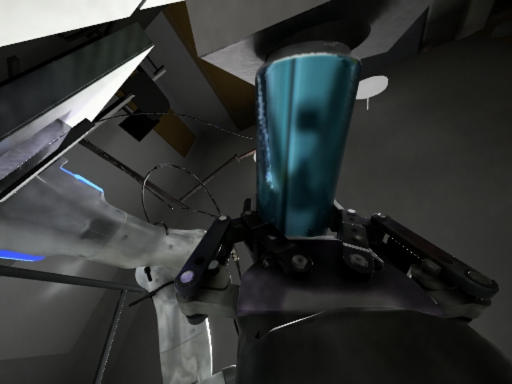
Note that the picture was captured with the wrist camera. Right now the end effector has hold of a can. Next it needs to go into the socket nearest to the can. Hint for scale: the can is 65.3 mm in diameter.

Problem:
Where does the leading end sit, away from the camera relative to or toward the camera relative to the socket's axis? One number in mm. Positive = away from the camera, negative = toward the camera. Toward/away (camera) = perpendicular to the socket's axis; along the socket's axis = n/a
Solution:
-14.9
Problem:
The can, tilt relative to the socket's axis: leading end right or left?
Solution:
Right
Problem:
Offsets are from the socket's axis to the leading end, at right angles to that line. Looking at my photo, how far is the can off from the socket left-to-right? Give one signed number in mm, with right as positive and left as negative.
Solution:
-4.0 mm
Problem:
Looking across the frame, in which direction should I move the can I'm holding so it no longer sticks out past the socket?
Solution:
To the right.
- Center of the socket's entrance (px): x=312, y=52
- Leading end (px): x=305, y=59
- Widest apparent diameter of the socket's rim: 112 px
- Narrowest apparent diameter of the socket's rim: 38 px
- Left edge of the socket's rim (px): x=265, y=66
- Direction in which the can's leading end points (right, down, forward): [-0.01, -0.92, -0.40]
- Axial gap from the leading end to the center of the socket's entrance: 7.3 mm
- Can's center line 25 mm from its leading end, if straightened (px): x=306, y=103
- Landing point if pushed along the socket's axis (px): x=305, y=45
